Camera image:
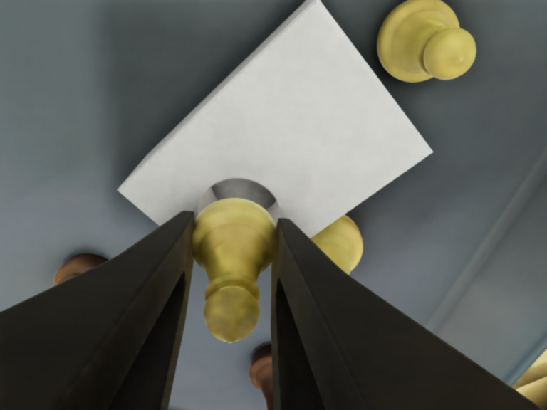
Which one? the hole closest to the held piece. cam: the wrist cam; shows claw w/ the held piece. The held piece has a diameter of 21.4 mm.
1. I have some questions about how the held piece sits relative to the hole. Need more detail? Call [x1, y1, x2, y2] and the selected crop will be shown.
[110, 100, 380, 370]
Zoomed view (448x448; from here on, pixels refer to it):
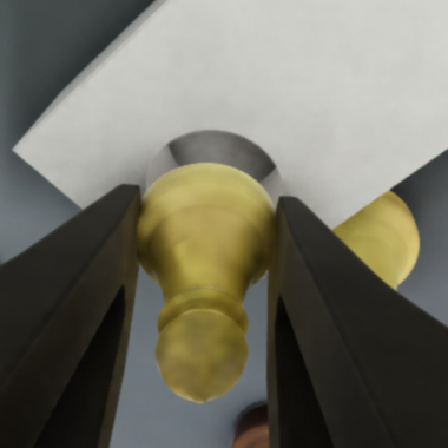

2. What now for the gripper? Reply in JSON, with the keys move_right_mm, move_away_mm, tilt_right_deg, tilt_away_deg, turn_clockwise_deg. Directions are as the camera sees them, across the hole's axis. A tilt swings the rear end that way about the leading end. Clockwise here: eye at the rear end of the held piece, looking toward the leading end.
{"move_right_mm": 0.1, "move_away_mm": 0.4, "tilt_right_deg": -6, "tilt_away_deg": 1, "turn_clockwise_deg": 0}
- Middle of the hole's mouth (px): [214, 192]
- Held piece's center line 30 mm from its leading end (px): [201, 369]
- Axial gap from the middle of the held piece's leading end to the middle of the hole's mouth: 10 mm
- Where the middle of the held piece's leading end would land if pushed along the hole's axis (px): [214, 189]
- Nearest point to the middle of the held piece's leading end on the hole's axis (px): [207, 225]
